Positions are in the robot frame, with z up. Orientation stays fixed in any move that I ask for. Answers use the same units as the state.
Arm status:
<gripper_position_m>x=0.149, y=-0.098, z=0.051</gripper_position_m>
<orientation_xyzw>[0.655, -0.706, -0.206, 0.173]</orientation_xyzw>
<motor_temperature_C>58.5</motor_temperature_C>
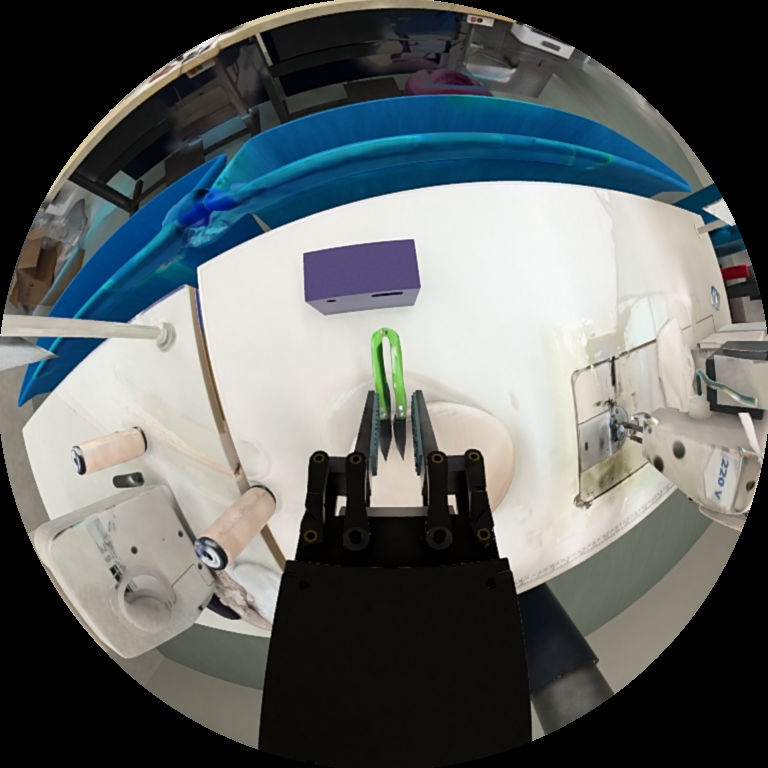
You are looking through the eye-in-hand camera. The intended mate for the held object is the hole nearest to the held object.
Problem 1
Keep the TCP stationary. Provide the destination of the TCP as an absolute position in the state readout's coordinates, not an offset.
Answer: x=0.149, y=-0.098, z=0.051
